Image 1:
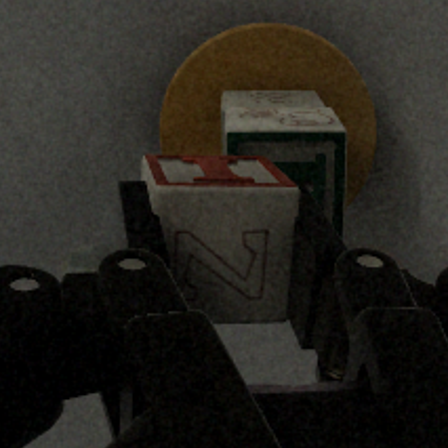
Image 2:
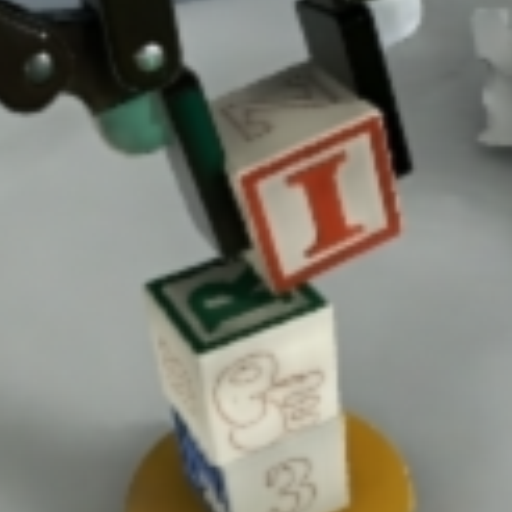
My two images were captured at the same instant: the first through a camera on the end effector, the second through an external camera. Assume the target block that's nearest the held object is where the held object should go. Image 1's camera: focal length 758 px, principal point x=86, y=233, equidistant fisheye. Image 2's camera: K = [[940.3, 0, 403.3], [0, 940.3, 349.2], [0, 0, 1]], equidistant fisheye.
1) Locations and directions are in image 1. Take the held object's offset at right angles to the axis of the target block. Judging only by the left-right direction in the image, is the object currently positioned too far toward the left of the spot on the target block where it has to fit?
Yes

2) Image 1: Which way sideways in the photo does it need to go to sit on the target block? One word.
right

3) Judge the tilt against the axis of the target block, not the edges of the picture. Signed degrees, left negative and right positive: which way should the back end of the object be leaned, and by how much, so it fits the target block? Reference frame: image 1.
-11°

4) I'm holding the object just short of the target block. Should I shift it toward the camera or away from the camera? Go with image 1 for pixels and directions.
I should shift it toward the camera.

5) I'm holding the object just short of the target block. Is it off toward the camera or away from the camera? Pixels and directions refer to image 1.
It's off away from the camera.

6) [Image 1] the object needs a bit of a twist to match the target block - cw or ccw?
ccw

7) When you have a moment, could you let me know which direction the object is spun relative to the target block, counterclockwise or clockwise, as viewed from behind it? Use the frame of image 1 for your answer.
Clockwise
